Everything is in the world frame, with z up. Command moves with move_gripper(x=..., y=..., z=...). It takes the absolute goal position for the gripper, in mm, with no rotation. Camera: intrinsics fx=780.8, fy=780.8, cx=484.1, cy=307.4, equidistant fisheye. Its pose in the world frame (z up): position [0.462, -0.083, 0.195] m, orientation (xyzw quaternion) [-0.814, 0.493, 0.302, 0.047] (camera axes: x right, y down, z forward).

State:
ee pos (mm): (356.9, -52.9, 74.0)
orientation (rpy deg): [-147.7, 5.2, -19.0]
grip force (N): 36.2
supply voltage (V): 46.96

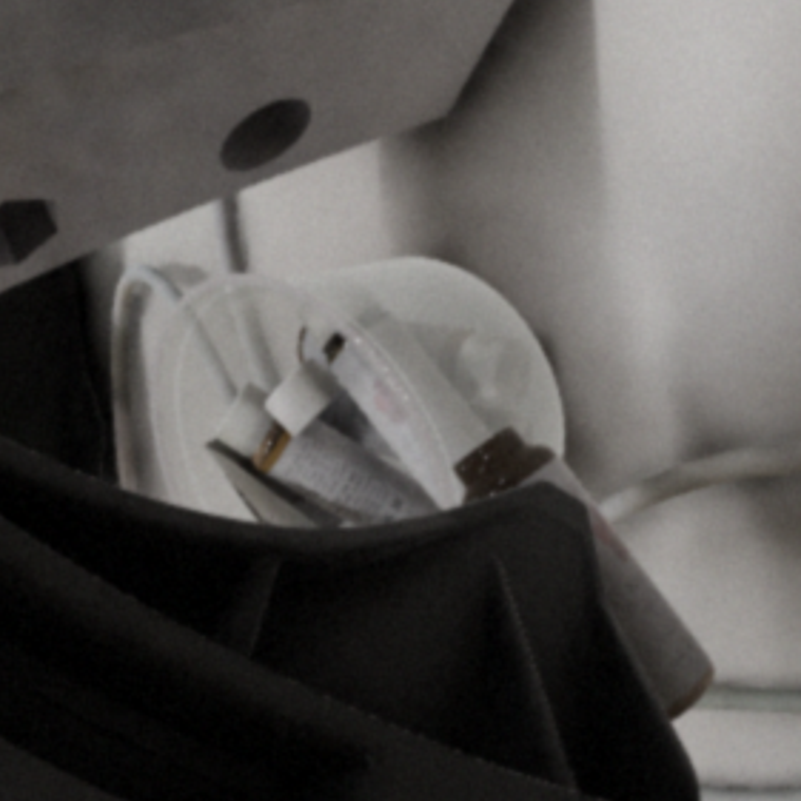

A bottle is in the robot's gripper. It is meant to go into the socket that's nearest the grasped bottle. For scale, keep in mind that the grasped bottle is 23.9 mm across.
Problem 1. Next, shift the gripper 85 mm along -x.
move_gripper(x=271.9, y=-52.9, z=74.0)
